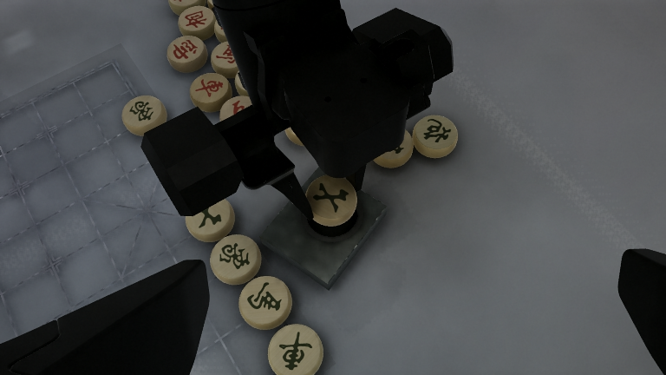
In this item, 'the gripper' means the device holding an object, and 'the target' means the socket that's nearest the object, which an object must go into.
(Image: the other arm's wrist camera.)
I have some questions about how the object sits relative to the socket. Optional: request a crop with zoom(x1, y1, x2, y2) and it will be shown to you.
zoom(270, 180, 370, 280)
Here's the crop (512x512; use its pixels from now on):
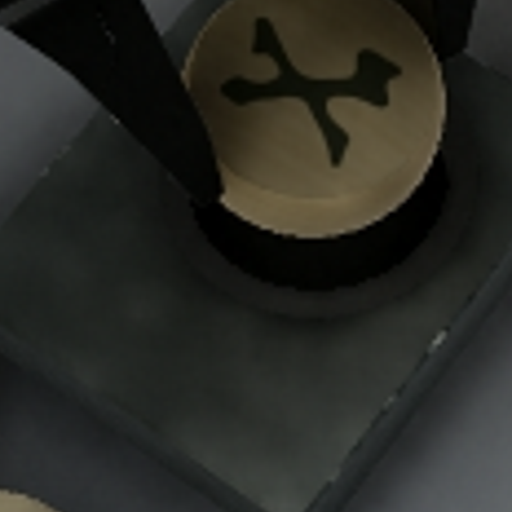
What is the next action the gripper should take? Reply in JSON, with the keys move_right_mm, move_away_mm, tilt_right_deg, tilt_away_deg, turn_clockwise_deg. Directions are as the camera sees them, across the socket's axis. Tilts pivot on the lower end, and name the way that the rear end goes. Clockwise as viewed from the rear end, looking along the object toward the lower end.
{"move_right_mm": 0.3, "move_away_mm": 1.6, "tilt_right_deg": -4, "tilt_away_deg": 5, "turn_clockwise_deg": 0}
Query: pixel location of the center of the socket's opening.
(317, 169)
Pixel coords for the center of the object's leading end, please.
(310, 123)
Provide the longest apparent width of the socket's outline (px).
263
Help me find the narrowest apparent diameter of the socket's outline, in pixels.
235
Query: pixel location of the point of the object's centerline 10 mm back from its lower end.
(312, 95)
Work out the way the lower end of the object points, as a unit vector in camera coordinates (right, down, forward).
[-0.03, 0.41, 0.91]
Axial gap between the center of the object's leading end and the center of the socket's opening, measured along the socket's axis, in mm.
17.9 mm
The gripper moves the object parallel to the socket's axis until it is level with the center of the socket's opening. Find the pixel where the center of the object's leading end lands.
(316, 179)
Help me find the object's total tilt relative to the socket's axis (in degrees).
6
